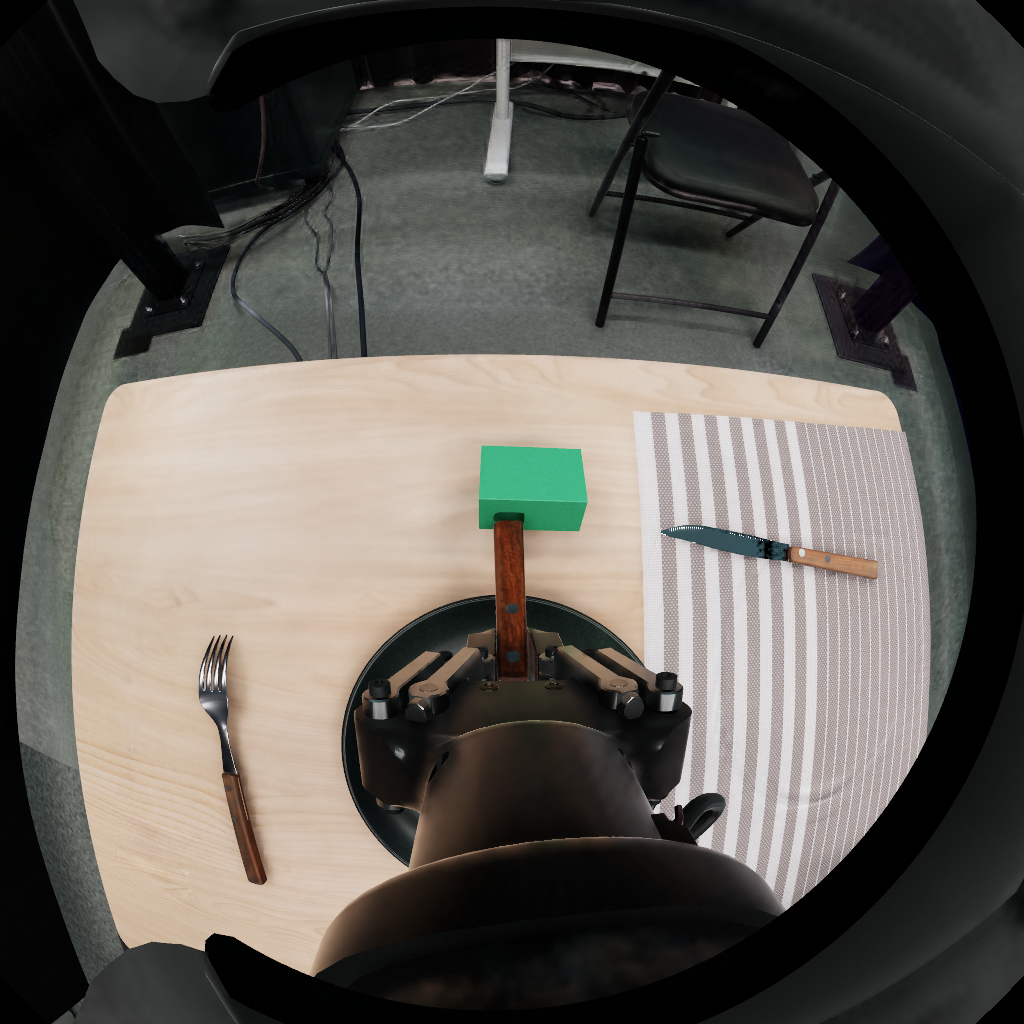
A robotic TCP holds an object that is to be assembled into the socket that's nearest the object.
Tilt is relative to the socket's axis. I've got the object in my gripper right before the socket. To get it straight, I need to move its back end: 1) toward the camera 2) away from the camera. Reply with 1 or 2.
2
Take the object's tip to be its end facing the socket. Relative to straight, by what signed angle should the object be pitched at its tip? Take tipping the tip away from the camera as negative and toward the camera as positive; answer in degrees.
+9°
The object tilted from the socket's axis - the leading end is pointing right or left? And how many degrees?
left, 1°
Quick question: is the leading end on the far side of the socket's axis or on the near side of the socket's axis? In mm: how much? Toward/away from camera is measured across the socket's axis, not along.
far side, 3.4 mm
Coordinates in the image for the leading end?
x=508, y=525
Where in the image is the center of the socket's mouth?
x=508, y=518
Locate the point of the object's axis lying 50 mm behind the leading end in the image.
x=510, y=596
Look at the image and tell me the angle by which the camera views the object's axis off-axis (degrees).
46°
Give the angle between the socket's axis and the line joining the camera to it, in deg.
54°
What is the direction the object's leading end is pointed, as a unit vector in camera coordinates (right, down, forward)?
[-0.03, -0.70, 0.72]
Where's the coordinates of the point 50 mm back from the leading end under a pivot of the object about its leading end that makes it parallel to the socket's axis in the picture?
x=508, y=603
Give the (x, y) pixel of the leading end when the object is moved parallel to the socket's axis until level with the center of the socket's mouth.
x=508, y=521
